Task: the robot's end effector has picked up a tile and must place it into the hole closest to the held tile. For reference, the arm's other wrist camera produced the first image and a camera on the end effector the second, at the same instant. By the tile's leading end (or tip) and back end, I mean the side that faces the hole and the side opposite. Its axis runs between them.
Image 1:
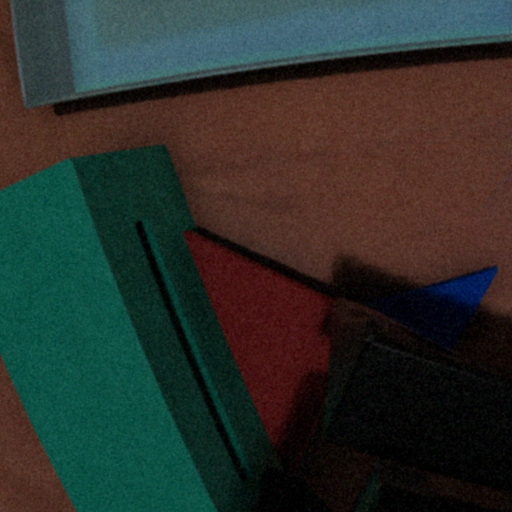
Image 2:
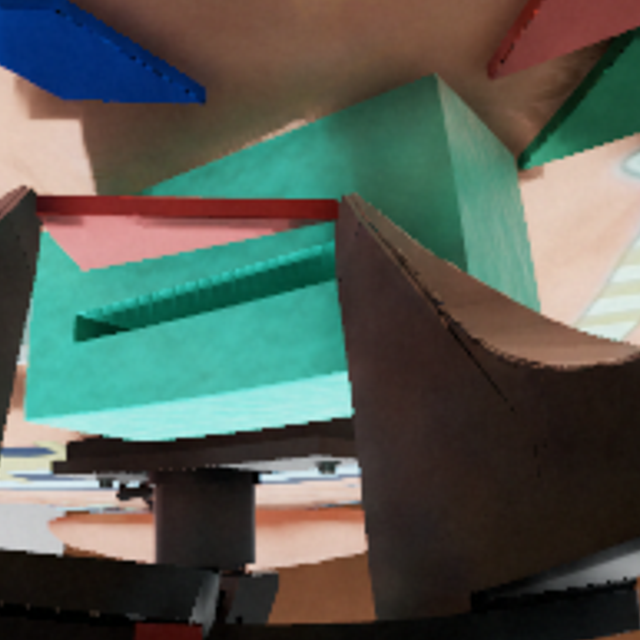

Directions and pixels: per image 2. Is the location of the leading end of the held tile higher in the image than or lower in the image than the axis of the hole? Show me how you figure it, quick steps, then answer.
Leading end at [191, 241], hole at [196, 298]
Gap along the axis ≈ 8.0 mm
Pushed straight in, it lands at [213, 251]
Its miss has a component of 49.8 px up in the image
Scale that way ≈ 4.2 px/mm
Offset = 49.8 / 4.2 = 11.9 mm
Answer: higher

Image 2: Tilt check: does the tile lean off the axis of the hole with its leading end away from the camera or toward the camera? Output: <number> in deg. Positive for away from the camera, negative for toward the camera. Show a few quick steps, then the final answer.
If it were straight, the tile would be seen about 46° from end-on
It's seen about 48° from end-on
Its back end leans 48 - 46 = 2° away from the camera, so its leading end points toward the camera
Answer: -2

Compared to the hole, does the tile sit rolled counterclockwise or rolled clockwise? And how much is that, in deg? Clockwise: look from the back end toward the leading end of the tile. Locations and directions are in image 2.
clockwise, 7 deg
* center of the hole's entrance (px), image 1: [195, 360]
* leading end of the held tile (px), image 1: [236, 357]
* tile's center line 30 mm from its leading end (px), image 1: [320, 328]
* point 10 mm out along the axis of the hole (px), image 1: [224, 353]
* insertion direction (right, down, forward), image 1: [-0.92, 0.31, 0.23]
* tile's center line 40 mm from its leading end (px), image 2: [44, 206]
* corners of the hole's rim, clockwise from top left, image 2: [75, 313], [358, 233], [362, 272], [73, 343]
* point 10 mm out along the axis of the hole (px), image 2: [167, 287]
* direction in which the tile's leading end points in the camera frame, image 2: [0.72, 0.24, 0.65]
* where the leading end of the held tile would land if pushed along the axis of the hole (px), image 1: [214, 363]
